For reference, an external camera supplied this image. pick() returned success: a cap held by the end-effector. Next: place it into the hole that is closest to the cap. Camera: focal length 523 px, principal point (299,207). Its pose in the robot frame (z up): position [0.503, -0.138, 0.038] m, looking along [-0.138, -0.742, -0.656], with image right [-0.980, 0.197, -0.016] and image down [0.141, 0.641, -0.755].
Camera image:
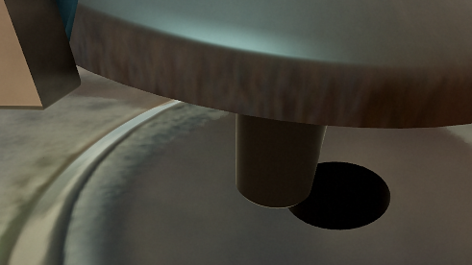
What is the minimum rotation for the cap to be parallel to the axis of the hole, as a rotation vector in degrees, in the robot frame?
[-3, 9, 0]
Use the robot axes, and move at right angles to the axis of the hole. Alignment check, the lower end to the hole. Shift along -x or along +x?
-x
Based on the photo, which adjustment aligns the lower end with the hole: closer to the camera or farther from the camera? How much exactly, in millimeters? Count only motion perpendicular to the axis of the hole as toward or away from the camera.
farther, 1.9 mm
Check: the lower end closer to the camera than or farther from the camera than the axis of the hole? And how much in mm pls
closer, 1.9 mm
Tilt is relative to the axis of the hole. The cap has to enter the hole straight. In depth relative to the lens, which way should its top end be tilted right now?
Toward the lens
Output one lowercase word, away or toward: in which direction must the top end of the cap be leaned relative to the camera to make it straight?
toward
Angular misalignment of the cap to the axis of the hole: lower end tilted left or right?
left
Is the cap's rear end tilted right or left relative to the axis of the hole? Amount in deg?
right, 8 degrees
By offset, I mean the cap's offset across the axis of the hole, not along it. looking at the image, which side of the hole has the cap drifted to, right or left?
left
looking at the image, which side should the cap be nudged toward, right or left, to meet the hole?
right
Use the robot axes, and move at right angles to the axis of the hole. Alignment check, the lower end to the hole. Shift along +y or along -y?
+y
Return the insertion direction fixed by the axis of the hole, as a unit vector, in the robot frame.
[0.00, 0.00, -1.00]
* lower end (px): (273,188)
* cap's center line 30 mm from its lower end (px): (292,34)
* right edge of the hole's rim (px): (390,192)
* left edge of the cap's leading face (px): (235,184)
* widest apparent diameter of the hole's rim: 107 px
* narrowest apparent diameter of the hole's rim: 67 px
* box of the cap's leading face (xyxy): [235, 167, 310, 211]
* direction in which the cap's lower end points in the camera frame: [-0.13, 0.80, 0.59]
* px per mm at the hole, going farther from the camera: 3.2
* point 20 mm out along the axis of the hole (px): (340,105)
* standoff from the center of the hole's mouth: 3.1 mm
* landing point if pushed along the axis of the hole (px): (273,200)
